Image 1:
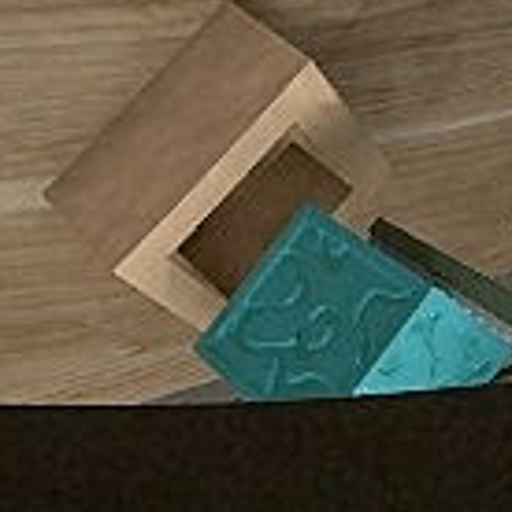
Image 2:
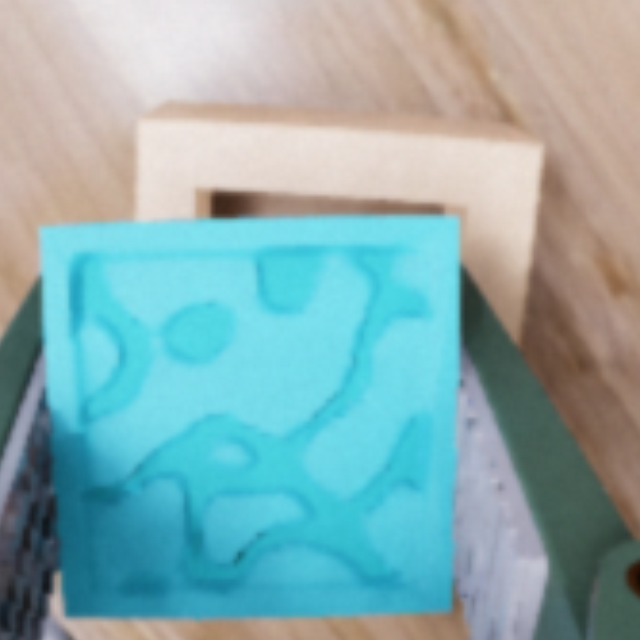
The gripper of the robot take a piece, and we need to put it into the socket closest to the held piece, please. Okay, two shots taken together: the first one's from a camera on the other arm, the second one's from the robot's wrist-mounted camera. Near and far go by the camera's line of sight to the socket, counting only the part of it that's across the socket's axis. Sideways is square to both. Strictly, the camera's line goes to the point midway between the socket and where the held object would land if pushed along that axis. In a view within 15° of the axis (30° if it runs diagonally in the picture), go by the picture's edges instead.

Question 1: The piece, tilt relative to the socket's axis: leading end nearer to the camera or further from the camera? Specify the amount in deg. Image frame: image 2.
12° further
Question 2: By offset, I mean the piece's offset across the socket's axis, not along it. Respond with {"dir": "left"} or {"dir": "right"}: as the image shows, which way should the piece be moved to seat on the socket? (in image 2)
{"dir": "right"}
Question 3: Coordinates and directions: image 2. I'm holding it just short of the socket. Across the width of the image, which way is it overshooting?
To the left.
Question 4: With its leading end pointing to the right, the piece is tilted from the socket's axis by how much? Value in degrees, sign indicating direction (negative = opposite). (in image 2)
-3
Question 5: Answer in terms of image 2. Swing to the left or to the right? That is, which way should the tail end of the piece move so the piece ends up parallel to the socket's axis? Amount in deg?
3° left
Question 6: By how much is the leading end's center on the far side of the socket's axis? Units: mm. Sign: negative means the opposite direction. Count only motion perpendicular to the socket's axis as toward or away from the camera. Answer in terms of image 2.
-1.3
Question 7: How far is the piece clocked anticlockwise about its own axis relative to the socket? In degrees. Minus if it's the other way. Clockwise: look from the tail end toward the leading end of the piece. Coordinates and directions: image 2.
4
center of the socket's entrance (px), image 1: (267, 222)
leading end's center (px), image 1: (298, 307)
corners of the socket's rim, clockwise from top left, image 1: (295, 119), (355, 188), (240, 312), (166, 258)
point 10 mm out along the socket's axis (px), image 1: (289, 241)
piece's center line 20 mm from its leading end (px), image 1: (343, 341)
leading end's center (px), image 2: (253, 363)
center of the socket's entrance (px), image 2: (323, 325)
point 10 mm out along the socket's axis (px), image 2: (323, 342)
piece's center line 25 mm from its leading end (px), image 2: (253, 390)
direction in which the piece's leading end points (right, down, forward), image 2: [0.02, -0.14, 0.99]
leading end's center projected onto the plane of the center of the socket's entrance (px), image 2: (262, 314)
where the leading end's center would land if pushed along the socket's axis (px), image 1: (236, 250)
